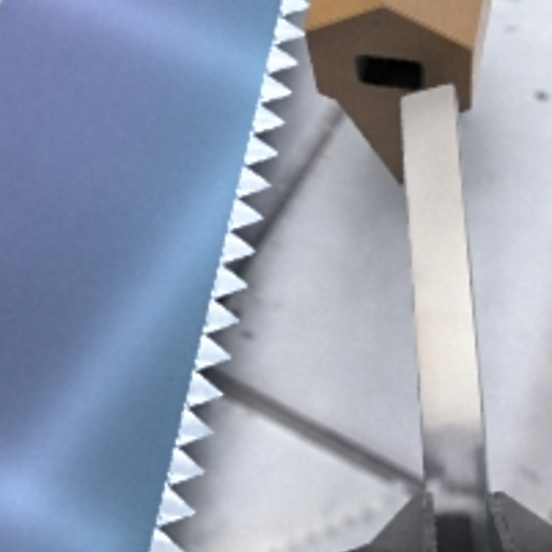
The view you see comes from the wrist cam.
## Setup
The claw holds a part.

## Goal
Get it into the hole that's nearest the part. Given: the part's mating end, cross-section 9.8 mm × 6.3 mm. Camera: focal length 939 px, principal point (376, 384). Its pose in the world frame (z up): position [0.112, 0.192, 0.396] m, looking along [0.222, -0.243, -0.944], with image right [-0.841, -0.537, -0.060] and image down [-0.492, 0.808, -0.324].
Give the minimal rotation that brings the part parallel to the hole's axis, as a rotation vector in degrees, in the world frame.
[-4, -1, -14]

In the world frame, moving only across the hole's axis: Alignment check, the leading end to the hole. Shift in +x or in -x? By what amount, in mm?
7.4 mm +x

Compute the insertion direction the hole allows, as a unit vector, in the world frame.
[0.37, -0.93, 0.00]

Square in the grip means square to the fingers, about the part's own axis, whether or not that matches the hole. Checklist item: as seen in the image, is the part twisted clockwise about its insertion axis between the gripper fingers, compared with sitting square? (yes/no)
No

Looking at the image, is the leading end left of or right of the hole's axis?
Right

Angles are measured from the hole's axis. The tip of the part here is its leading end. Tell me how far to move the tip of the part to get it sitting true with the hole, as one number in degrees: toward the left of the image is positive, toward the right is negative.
-13°

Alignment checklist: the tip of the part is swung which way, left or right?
left

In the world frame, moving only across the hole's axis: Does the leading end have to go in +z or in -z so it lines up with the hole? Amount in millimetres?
0.7 mm -z

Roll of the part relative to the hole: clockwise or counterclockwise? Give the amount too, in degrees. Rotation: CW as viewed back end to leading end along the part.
8° counterclockwise

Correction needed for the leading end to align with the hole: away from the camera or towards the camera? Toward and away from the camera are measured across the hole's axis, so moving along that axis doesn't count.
Away

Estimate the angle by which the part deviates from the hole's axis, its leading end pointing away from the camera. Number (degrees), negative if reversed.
6

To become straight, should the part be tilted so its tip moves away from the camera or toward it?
It should be tilted so its tip moves toward the camera.

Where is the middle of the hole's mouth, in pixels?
(390, 72)

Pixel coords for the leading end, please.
(429, 99)

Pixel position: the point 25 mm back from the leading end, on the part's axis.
(438, 220)

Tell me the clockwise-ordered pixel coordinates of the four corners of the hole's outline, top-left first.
(356, 54), (421, 62), (422, 90), (360, 83)

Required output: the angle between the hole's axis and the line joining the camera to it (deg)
54

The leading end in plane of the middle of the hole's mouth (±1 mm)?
No

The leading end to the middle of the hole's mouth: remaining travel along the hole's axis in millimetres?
5.0 mm

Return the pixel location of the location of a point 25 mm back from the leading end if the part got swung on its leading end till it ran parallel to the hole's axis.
(403, 224)

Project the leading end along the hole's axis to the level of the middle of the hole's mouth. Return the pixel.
(433, 75)
